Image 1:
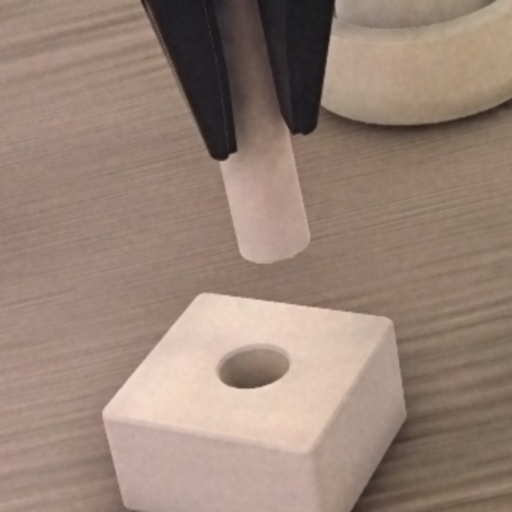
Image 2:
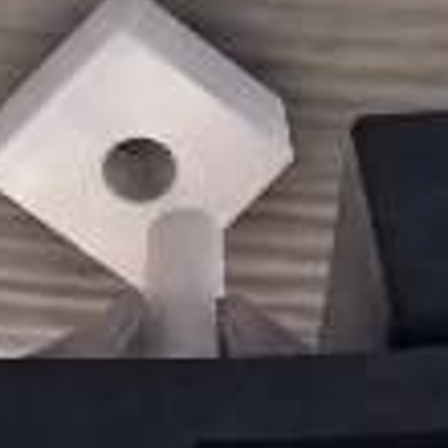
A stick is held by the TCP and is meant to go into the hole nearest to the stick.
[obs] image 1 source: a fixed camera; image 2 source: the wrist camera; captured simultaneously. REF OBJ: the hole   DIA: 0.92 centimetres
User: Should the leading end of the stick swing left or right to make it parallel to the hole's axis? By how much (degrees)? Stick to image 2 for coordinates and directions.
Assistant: Left, 1°

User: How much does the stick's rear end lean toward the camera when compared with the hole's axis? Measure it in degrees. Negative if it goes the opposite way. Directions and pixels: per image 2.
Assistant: +6

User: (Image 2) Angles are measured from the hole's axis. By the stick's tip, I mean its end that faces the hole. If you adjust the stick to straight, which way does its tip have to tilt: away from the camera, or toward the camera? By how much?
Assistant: Toward the camera, 6 degrees

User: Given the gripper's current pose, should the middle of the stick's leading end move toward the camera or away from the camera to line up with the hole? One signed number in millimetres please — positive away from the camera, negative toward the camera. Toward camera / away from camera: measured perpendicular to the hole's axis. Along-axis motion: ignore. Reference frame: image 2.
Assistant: -0.2
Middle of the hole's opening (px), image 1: [253, 364]
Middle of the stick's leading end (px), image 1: [275, 247]
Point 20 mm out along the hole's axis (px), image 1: [228, 235]
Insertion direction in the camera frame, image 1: [0.21, 0.80, 0.56]
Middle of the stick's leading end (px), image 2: [184, 239]
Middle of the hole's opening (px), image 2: [140, 171]
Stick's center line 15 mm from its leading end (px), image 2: [183, 295]
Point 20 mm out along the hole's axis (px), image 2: [137, 252]
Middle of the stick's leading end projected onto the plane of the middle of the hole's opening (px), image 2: [183, 173]
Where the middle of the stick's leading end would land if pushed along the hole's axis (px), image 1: [294, 353]

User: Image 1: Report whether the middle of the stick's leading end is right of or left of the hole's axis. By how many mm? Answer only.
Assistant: Right, 5.5 mm
